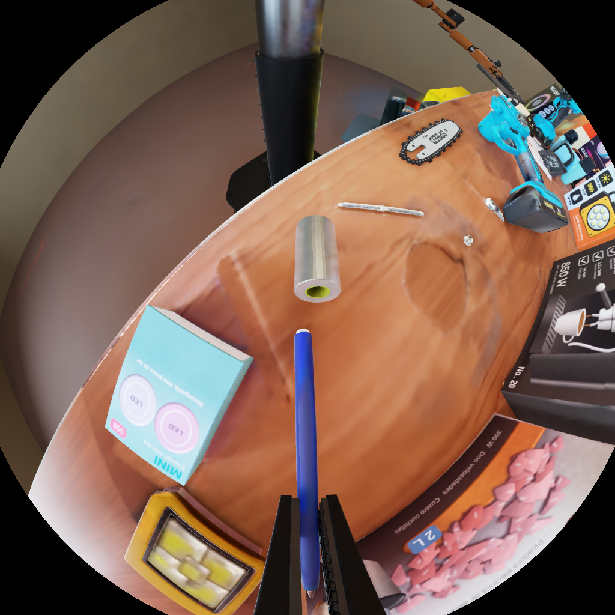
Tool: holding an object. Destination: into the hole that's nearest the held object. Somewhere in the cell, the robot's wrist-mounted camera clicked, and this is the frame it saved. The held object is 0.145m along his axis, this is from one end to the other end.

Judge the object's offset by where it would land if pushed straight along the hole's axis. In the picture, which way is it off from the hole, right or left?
left
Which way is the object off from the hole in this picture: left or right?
left
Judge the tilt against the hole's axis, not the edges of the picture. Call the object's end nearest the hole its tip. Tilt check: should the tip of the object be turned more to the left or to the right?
right
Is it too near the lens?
Yes
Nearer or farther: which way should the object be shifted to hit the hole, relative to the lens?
Farther
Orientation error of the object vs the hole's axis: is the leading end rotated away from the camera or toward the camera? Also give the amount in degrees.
away, 7.3°
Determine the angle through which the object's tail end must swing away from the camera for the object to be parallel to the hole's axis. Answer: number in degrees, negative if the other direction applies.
7.3
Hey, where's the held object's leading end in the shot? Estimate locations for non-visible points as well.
[302, 331]
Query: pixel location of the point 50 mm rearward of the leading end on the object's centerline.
[305, 427]
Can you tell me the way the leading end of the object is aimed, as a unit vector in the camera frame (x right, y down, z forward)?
[-0.03, -0.84, 0.55]
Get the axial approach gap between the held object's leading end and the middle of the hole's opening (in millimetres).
26.2 mm
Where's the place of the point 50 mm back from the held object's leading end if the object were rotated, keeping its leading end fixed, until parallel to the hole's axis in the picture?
[302, 427]
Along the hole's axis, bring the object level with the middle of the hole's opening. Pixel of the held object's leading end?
[303, 289]
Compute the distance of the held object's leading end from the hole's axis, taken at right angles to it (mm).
9.4 mm
